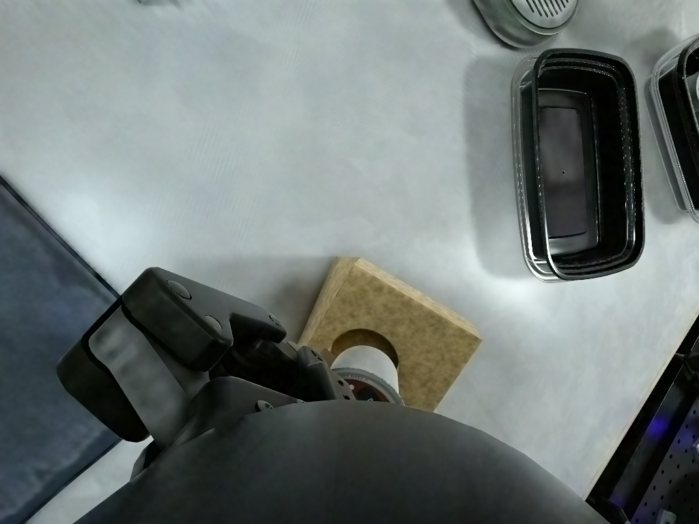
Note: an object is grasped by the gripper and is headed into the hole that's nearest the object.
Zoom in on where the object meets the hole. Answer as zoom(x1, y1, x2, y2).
zoom(280, 270, 450, 440)
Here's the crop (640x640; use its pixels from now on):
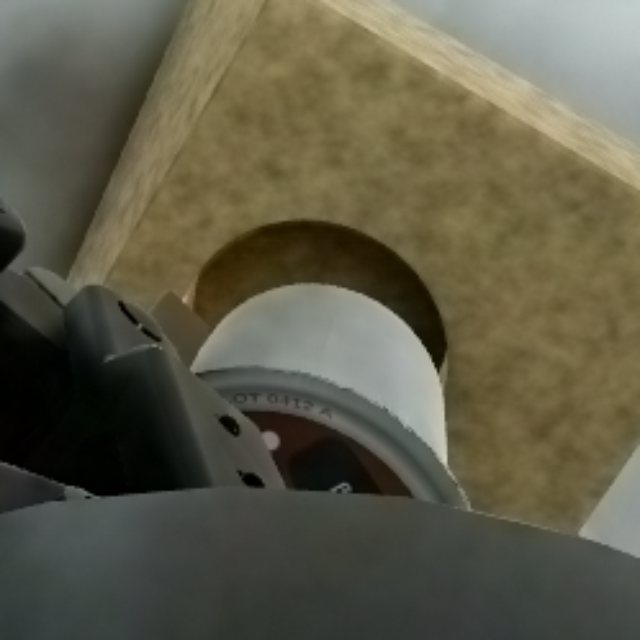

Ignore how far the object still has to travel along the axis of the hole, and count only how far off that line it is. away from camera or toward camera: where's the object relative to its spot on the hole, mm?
toward camera, 2.2 mm

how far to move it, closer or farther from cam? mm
farther, 2.2 mm

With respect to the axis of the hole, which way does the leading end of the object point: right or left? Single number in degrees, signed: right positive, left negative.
1
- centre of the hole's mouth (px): (309, 352)
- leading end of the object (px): (318, 400)
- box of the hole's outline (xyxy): [175, 220, 447, 480]
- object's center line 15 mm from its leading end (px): (303, 450)
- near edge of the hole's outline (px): (344, 225)
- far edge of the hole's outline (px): (276, 474)
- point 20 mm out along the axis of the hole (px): (293, 407)
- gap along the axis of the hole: 20.1 mm
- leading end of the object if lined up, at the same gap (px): (293, 407)
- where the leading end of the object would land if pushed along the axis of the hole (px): (332, 345)
